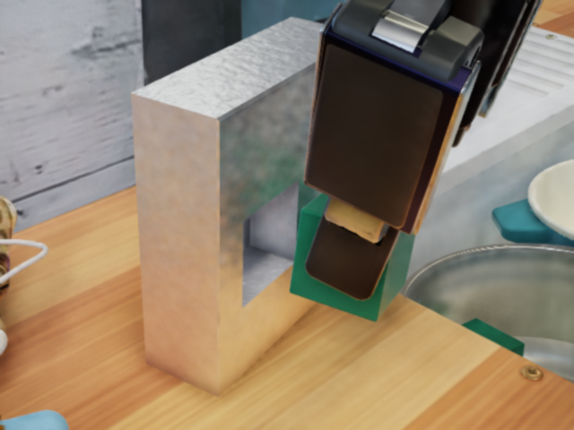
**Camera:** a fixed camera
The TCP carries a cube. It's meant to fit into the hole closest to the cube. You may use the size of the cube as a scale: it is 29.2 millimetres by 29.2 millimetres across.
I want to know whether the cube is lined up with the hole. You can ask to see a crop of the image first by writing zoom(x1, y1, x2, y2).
zoom(220, 100, 500, 380)
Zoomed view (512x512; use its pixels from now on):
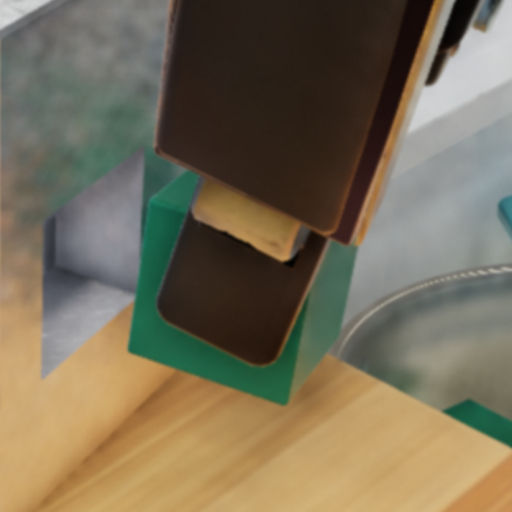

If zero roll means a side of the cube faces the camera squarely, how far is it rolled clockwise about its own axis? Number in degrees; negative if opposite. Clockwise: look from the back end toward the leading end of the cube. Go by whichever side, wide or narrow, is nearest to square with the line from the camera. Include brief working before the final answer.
Across its leading end, its midline runs from [159, 320] to [182, 170]
Square to the camera, that would run from [145, 326] to [196, 166]
So it's rolled about 27° counterclockwise
Answer: -27

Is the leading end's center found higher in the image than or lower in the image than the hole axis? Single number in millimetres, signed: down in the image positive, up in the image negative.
-6.7

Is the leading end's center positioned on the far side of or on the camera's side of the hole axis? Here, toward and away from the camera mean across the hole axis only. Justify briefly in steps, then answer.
Leading end at [170, 246], hole at [93, 261]
Gap along the axis ≈ 4.5 mm
Pushed straight in, it lands at [148, 239]
Its miss has a component of 44.5 px away from the camera
Scale that way ≈ 2.53 px/mm
Offset = 44.5 / 2.53 = 17.6 mm
Answer: far side

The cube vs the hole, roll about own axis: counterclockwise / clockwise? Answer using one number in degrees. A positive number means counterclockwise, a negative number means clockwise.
-7

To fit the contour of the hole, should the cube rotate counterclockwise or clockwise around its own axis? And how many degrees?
counterclockwise, 7°

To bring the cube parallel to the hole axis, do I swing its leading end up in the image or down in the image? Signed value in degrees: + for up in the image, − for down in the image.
2

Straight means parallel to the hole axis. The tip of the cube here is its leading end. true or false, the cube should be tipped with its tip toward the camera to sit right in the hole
false

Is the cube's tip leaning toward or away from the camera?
It's leaning toward the camera.
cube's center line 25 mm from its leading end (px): [305, 289]
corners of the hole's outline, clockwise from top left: [43, 220], [145, 144], [137, 296], [41, 381]
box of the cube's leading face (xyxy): [125, 144, 214, 353]
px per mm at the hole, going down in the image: 6.1
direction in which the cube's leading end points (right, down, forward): [-0.90, -0.28, 0.33]
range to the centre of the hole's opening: 26.9 cm
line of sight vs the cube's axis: 73°
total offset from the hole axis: 18.8 mm
